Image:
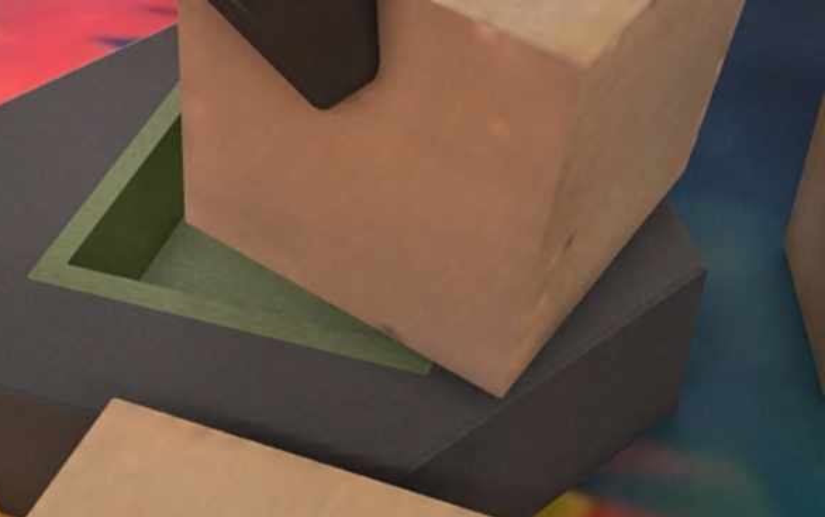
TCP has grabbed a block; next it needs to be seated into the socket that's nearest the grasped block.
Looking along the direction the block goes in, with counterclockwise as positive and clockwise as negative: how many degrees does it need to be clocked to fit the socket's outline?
14°
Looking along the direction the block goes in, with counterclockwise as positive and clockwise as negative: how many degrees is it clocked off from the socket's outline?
-14°
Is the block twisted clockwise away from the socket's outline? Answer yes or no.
Yes
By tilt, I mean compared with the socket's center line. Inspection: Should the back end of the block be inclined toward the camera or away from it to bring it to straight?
The back end should be inclined 4° away from the camera.
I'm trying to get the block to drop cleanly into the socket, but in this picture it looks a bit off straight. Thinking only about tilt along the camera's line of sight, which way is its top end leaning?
Toward the camera
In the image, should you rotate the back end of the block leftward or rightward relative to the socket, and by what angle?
Leftward, 6°
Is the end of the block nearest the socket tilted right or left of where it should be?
left
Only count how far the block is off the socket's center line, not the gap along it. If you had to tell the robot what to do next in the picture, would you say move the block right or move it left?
I'd say move it left.
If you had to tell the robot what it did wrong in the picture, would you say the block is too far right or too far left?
I'd say it's too far right.
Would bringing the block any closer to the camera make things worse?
Yes
